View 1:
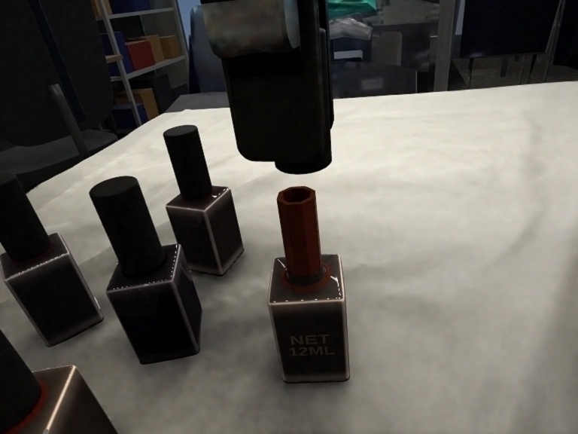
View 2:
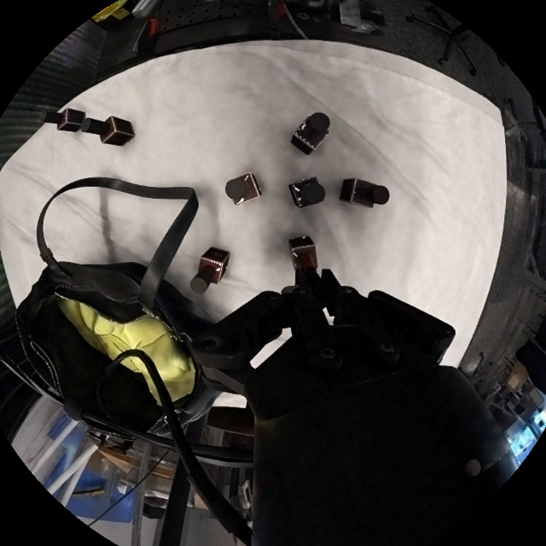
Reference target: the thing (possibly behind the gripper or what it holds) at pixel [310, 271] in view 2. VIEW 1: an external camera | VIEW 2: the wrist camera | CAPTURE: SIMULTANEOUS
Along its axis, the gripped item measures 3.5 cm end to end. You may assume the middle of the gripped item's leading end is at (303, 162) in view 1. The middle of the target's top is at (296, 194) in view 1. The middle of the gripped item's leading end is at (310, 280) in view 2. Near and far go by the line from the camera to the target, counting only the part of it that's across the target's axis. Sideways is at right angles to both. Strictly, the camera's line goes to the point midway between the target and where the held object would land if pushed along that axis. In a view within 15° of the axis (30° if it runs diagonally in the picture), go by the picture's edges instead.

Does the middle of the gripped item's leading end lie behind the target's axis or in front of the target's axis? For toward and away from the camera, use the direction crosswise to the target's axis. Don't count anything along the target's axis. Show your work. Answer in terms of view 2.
View 2: leading end at (310, 280), target at (310, 271)
View 1: leading end at (303, 162), target at (296, 194)
Let g be the gap along the axis, d the offset away from view 2's camera, and s the offset to the right in view 2
s ≈ -2.6 mm
In view 2 it looks 7.3 mm out along the axis: 0.4 g + 0.92 d + 0.02 s = 7.3
In view 1 it looks 9.3 mm out along the axis: 0.88 g + 0.06 d + 0.46 s = 9.3
Solving: g = 11.7 mm, d = 2.9 mm
=> Behind
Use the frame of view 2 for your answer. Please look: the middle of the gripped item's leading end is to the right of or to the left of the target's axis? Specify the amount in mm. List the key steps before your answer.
Leading end at (310, 280), target at (310, 271)
Gap along the axis ≈ 11.6 mm
Pushed straight on, it lands at (308, 274)
Its miss has a component of 3.0 px to the left
Scale that way ≈ 1.12 px/mm
Offset = 3.0 / 1.12 = 2.7 mm
=> Left, 2.7 mm
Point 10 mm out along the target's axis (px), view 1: (292, 165)
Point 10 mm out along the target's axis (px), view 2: (312, 275)
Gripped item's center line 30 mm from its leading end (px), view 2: (316, 297)
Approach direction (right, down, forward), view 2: [0.01, -0.38, 0.93]
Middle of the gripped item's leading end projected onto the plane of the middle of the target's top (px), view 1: (306, 196)
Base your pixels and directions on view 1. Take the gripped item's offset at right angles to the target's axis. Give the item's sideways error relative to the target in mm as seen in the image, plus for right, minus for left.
+3.3 mm
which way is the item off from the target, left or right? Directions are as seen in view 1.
right
